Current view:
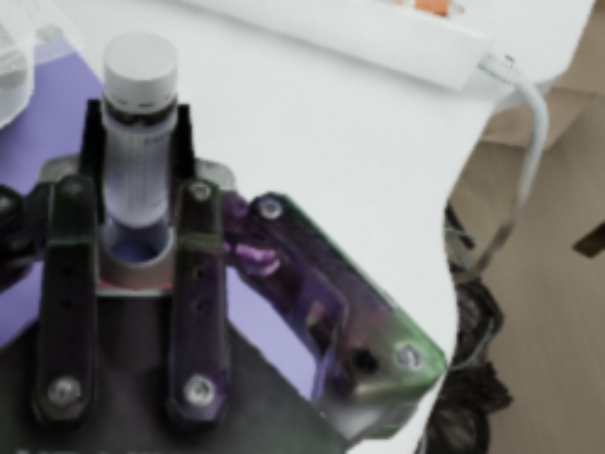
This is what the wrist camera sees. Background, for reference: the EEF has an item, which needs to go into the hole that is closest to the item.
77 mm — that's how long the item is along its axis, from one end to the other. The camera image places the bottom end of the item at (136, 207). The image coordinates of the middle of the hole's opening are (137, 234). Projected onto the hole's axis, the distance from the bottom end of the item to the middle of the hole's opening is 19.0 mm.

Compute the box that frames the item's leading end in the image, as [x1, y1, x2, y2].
[106, 182, 166, 232]
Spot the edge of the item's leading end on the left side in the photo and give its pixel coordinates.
(107, 204)
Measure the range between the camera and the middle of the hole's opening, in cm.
23.4 cm
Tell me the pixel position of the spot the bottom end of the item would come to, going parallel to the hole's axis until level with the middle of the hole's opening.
(133, 234)
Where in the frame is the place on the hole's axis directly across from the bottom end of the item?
(141, 206)
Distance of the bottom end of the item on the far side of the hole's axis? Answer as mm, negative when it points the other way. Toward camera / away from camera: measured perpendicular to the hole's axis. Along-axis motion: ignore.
0
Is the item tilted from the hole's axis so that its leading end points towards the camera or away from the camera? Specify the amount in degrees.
away, 3.2 degrees
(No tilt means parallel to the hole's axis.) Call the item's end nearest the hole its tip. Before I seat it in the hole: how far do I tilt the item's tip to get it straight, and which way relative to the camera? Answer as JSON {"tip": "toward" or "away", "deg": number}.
{"tip": "toward", "deg": 3.2}
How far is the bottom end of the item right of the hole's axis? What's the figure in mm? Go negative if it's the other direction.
-2
